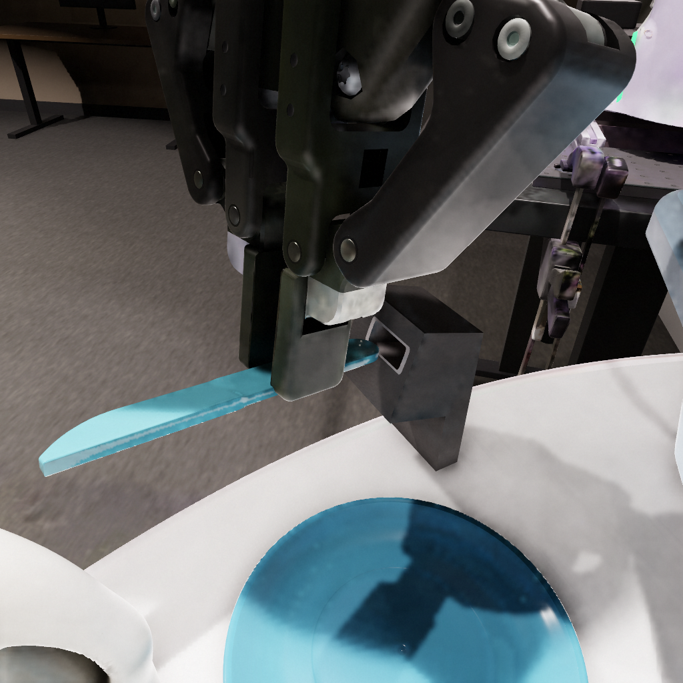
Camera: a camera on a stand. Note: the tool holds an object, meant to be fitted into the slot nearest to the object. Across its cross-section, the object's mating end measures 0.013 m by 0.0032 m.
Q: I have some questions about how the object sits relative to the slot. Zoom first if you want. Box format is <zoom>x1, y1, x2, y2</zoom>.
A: <zoom>330, 300, 430, 400</zoom>
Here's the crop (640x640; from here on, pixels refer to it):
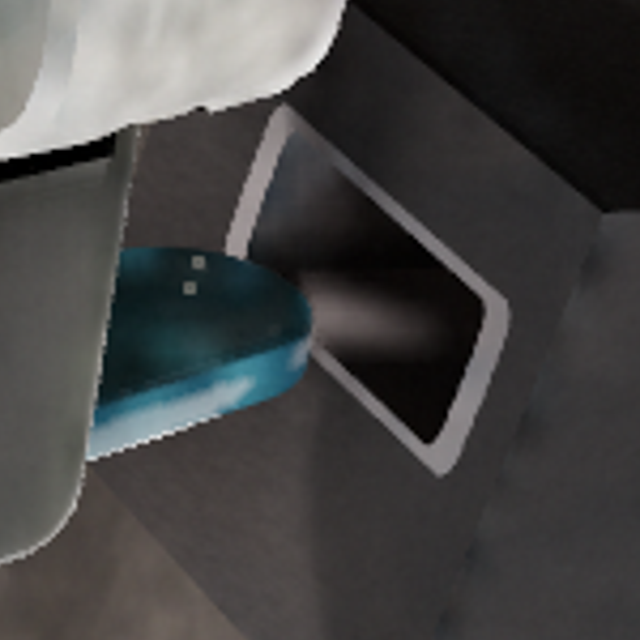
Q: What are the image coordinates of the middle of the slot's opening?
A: (359, 285)
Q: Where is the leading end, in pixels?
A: (274, 296)
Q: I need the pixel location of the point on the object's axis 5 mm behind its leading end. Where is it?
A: (206, 318)
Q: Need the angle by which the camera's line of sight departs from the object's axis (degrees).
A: 47°
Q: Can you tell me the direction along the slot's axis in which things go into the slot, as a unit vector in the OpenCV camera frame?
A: [0.82, -0.01, 0.57]
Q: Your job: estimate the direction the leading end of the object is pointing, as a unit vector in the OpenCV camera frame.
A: [0.73, -0.22, 0.65]
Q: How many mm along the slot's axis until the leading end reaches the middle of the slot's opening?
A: 5 mm
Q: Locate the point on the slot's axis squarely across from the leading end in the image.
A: (292, 287)
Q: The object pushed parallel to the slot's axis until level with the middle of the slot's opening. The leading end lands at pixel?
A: (341, 294)
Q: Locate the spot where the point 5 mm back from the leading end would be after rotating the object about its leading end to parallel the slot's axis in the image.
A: (197, 298)
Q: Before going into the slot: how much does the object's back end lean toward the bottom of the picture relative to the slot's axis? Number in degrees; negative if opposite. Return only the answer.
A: 12
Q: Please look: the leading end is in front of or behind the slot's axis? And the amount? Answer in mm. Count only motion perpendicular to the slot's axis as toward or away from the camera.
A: Behind, 2 mm
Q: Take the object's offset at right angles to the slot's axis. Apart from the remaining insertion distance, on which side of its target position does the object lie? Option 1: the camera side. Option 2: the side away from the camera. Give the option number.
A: 2
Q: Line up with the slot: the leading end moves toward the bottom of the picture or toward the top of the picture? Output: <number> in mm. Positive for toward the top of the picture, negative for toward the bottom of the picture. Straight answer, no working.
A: 0
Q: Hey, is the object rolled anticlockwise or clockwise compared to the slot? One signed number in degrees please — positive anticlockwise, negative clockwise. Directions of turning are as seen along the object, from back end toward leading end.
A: 7
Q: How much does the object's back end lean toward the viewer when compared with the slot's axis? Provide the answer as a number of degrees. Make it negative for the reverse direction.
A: 6
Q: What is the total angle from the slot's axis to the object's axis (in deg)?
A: 13°
